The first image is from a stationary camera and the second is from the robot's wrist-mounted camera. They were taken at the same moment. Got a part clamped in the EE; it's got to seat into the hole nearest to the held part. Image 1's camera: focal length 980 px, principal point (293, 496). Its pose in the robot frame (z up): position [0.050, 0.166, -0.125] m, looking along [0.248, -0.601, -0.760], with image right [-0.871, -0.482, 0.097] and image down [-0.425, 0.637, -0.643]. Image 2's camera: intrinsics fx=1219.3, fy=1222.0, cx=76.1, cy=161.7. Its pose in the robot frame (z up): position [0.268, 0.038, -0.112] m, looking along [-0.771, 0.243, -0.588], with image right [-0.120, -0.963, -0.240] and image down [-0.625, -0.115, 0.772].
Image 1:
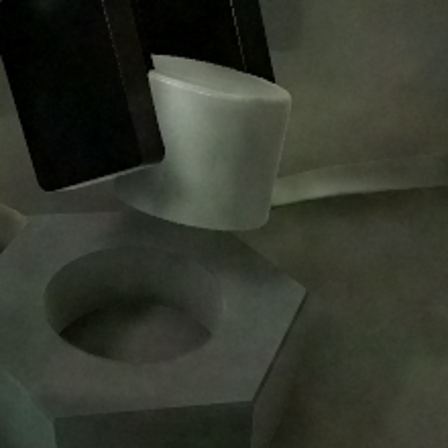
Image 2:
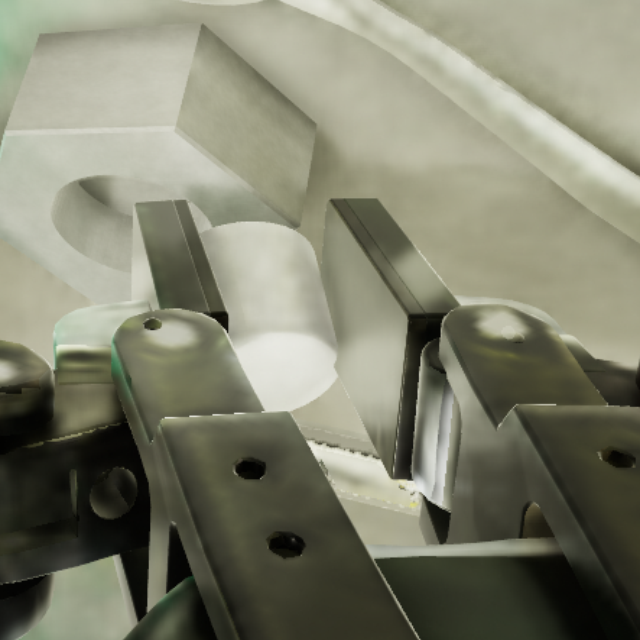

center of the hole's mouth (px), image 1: (135, 300)
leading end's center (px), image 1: (190, 203)
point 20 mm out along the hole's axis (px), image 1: (131, 176)
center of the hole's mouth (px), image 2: (131, 227)
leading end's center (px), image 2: (235, 271)
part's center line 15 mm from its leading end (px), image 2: (254, 359)
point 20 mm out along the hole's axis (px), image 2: (101, 340)
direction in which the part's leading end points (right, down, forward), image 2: [-0.09, -0.74, 0.66]
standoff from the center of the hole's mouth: 6 mm
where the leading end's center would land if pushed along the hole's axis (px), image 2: (242, 235)
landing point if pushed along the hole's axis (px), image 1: (190, 239)

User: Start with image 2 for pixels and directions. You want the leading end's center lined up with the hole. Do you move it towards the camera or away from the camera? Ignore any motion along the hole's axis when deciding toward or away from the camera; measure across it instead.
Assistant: away

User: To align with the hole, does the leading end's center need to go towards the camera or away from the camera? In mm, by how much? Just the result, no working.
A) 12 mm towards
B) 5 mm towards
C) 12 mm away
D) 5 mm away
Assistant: D

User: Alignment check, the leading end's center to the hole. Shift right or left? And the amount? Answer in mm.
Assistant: left, 16 mm

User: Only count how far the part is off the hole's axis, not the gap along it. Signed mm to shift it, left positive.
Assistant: 16 mm

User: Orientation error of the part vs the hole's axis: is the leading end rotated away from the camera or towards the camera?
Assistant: away

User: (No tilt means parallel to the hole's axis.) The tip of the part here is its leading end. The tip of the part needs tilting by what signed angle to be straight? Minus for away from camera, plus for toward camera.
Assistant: +6°
